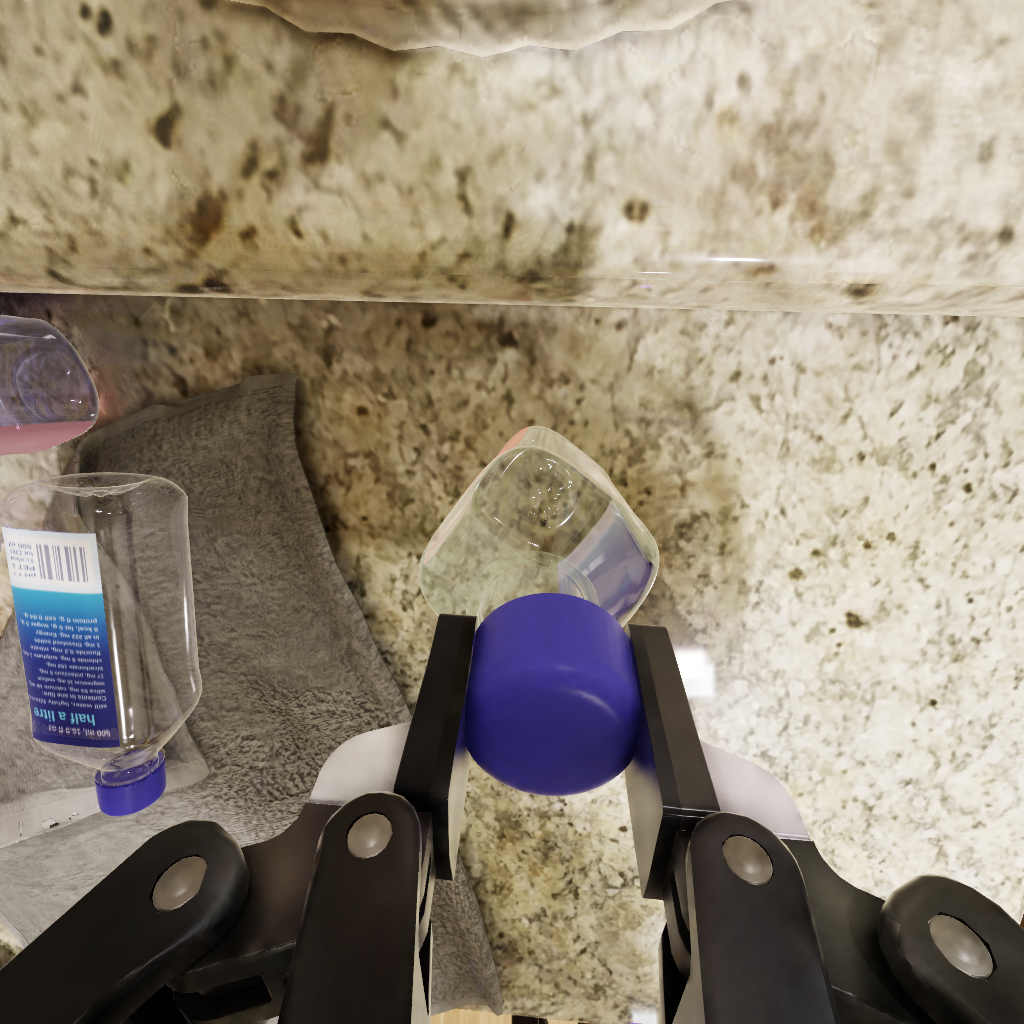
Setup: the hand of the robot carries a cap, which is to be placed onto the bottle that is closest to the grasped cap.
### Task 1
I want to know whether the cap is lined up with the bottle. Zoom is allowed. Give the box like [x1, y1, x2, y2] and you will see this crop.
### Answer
[420, 520, 700, 800]
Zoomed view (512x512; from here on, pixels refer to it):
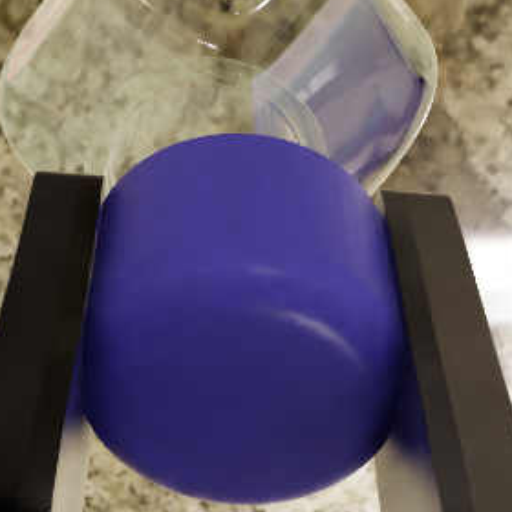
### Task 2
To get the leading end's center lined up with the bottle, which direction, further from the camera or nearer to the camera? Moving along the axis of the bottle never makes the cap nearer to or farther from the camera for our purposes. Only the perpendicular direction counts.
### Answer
further
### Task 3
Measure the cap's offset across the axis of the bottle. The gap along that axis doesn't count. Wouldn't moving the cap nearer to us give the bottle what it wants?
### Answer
No
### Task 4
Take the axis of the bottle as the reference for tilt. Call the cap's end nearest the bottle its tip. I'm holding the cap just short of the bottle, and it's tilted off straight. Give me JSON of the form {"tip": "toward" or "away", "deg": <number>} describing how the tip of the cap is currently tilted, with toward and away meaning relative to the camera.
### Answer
{"tip": "toward", "deg": 12}
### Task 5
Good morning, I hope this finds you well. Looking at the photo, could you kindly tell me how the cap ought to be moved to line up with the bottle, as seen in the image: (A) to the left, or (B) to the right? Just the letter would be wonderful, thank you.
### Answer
A
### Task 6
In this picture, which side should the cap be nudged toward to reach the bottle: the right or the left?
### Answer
It should be nudged toward the left.
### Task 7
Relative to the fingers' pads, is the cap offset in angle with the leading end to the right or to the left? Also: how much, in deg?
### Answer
0°
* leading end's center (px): [238, 254]
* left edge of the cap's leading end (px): [92, 247]
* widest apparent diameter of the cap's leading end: 294 px
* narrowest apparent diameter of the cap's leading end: 230 px
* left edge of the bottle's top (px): [91, 220]
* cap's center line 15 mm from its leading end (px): [238, 364]
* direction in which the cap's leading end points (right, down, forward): [0.06, -0.42, 0.90]
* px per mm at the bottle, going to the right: 8.7
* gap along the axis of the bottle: 7.3 mm
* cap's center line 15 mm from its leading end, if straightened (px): [238, 335]
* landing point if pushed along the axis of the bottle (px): [238, 222]
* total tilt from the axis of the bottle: 12°
